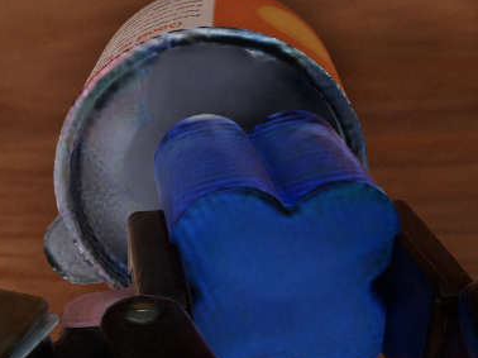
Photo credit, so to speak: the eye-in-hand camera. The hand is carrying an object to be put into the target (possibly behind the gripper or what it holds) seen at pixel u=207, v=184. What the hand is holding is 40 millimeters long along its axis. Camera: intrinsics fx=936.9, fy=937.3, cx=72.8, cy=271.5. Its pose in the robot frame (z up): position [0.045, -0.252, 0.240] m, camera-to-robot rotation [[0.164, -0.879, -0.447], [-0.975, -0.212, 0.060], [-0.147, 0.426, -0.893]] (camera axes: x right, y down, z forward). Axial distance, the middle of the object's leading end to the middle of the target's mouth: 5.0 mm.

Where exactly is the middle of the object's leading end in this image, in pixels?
(244, 199)

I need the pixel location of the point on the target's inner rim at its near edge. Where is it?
(206, 43)

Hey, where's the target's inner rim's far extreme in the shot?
(207, 308)

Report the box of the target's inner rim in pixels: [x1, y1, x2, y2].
[70, 46, 350, 307]

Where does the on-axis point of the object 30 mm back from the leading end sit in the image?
(272, 263)

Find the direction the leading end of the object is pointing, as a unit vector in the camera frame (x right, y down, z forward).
[0.01, -0.44, 0.90]

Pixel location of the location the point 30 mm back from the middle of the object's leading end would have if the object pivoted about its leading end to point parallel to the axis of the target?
(247, 261)

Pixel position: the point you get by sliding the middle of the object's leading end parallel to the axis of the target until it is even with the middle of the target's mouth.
(244, 191)

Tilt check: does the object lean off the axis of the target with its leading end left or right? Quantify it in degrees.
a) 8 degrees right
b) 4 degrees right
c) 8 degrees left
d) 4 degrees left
c

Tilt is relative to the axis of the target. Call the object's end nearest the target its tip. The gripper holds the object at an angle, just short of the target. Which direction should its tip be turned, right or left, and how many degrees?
Right, 8 degrees

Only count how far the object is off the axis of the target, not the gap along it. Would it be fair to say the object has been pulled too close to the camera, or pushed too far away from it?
pushed

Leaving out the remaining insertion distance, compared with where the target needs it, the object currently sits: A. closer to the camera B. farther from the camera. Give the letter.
B

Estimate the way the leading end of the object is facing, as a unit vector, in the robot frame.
[-0.02, 0.14, -0.99]

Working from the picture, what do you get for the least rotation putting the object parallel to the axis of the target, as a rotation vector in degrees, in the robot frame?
[-8, -1, 0]

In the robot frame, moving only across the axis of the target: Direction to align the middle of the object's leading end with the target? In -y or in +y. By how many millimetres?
+y, 7.8 mm

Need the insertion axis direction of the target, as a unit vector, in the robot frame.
[0.00, 0.00, -1.00]
